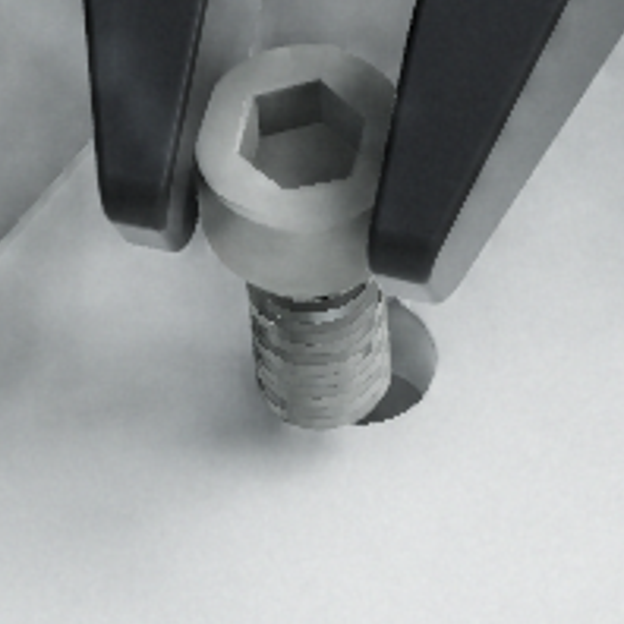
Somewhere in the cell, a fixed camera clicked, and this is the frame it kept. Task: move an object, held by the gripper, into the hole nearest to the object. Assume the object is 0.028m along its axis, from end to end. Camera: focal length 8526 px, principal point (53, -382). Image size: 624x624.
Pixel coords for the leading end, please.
(323, 376)

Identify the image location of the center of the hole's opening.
(362, 358)

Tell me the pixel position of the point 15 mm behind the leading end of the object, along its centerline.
(312, 250)

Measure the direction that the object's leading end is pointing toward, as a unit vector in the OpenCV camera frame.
[0.07, 0.57, 0.82]

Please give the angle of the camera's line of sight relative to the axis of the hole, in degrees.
30°

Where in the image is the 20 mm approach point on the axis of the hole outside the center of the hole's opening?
(356, 190)

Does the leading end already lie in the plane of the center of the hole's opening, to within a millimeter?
no

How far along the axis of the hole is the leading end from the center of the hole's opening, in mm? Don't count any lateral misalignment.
4.1 mm

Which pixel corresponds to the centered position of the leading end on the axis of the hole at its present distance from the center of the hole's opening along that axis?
(361, 325)

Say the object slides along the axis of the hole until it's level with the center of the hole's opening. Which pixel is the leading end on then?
(325, 409)

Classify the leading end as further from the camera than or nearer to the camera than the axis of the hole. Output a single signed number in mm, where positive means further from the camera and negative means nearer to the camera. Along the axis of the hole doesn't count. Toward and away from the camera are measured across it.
-3.5

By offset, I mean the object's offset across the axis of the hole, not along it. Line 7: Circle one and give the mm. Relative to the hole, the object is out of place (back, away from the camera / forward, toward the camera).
Forward, toward the camera, 3.5 mm

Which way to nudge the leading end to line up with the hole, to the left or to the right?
right
